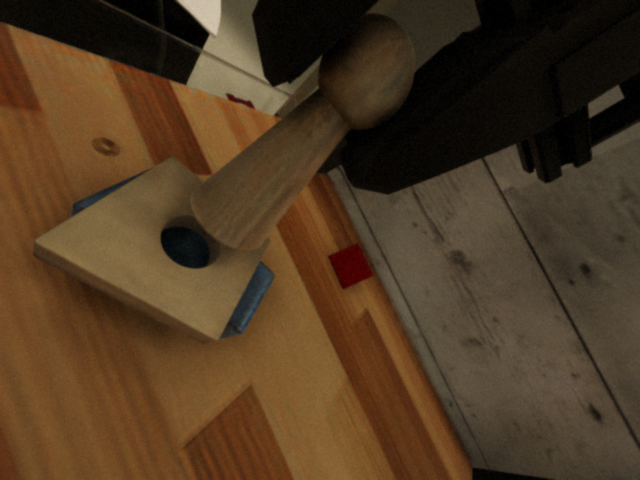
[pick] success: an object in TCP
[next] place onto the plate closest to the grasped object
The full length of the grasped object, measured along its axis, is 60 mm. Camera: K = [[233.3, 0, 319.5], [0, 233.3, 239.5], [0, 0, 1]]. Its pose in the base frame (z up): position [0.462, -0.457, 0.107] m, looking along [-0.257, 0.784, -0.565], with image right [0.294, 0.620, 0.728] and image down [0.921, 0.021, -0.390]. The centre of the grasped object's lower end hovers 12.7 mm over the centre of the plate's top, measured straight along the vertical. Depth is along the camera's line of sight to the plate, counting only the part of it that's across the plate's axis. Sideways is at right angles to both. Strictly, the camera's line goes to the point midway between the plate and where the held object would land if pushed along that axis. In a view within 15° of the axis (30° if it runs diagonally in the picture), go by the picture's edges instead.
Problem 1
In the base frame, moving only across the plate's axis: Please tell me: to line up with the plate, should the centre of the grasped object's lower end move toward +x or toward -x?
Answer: +x

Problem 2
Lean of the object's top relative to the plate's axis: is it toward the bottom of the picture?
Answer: no

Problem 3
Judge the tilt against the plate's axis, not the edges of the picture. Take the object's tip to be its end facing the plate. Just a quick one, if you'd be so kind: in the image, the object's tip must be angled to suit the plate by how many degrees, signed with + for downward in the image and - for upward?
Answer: -4°

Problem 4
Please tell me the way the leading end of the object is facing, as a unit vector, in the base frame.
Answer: [0.22, -0.14, -0.97]

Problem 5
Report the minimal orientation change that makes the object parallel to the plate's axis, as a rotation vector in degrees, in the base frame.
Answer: [8, 12, 0]

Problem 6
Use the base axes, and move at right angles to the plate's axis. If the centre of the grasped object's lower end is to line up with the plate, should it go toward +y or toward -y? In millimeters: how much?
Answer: -y, 5.6 mm

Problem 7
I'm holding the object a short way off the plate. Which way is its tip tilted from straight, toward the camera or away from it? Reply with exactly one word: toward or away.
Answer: toward

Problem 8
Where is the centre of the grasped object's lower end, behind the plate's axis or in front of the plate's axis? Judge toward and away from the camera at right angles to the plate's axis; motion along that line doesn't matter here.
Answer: behind

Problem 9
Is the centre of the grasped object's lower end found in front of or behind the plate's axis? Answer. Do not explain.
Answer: behind
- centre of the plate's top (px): [193, 240]
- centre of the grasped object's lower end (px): [229, 218]
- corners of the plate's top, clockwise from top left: [31, 239], [172, 153], [272, 240], [218, 343]
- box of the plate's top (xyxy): [31, 153, 272, 343]
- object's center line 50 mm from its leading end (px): [363, 78]
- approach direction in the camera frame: [-0.73, 0.39, 0.56]
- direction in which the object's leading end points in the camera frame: [-0.73, 0.57, 0.38]
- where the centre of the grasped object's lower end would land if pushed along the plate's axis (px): [210, 235]
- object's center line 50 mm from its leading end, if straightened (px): [373, 94]
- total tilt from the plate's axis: 15°
